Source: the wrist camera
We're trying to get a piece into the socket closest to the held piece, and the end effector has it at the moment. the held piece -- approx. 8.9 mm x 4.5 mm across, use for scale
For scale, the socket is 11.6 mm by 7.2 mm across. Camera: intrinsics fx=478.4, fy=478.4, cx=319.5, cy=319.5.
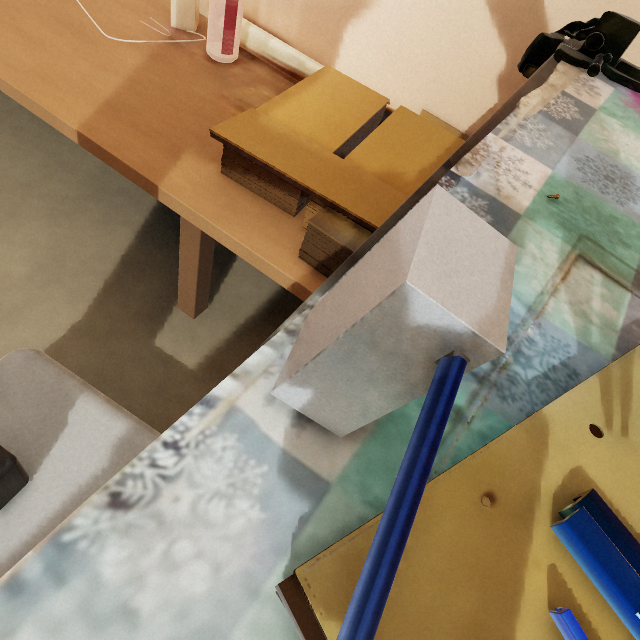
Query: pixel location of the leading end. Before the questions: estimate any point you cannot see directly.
(453, 360)
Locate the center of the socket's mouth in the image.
(452, 361)
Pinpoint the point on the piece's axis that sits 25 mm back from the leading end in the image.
(430, 427)
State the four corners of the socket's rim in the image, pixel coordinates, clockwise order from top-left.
(433, 362), (456, 348), (472, 360), (449, 372)
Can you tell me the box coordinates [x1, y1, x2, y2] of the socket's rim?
[433, 348, 472, 372]
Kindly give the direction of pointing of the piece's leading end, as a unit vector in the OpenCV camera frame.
[0.42, -0.79, 0.44]
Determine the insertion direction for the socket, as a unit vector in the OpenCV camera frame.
[0.33, -0.71, 0.63]
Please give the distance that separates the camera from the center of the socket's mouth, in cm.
17.0 cm
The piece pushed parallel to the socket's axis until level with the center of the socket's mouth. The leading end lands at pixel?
(455, 353)
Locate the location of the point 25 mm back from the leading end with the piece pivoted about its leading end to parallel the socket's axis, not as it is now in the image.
(441, 424)
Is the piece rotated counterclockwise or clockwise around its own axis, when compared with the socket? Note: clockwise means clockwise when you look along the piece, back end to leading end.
Clockwise
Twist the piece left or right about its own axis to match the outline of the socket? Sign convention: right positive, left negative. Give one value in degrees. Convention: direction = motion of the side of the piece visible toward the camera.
-11
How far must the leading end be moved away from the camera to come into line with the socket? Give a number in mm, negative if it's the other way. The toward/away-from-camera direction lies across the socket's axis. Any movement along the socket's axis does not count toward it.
4.5
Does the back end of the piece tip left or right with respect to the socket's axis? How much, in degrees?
7° left
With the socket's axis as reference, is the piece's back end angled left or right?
Left
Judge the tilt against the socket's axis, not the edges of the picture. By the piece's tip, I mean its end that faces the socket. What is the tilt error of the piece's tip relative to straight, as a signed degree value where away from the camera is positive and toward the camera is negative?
-11°
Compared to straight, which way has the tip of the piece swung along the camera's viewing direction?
Toward the camera
